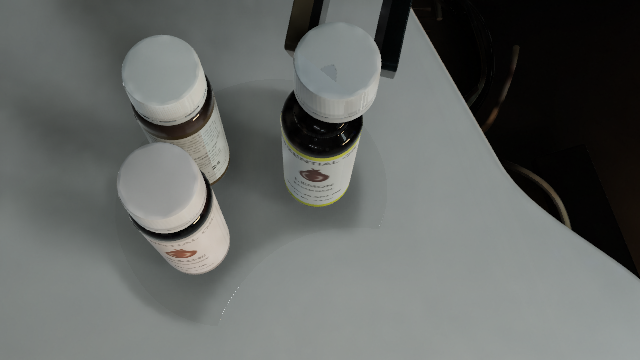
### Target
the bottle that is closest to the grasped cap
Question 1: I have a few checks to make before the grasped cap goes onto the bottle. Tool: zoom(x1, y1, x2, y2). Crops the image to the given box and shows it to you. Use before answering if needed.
zoom(260, 0, 430, 170)
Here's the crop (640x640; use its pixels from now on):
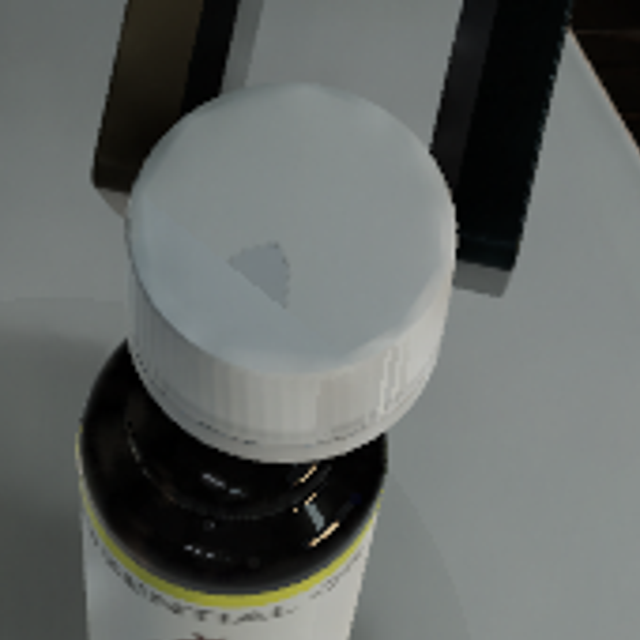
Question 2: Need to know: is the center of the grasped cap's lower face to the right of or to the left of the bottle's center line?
Right
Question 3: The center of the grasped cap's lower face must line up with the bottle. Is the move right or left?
Left
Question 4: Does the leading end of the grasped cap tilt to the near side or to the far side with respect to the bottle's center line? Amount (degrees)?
1 deg to the near side
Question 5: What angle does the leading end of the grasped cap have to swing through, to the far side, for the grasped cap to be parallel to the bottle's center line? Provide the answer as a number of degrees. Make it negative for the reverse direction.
1
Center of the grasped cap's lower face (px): (284, 317)
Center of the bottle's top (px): (237, 394)
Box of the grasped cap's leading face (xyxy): [125, 175, 442, 464]
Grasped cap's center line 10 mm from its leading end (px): (289, 250)
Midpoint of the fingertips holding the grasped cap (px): (305, 237)
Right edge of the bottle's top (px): (348, 405)
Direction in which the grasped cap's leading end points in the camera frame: [-0.02, 0.31, 0.95]
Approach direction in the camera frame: [-0.03, 0.28, 0.96]
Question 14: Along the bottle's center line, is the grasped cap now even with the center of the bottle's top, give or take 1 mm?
No
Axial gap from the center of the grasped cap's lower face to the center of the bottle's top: 14.6 mm
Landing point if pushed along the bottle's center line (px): (274, 398)
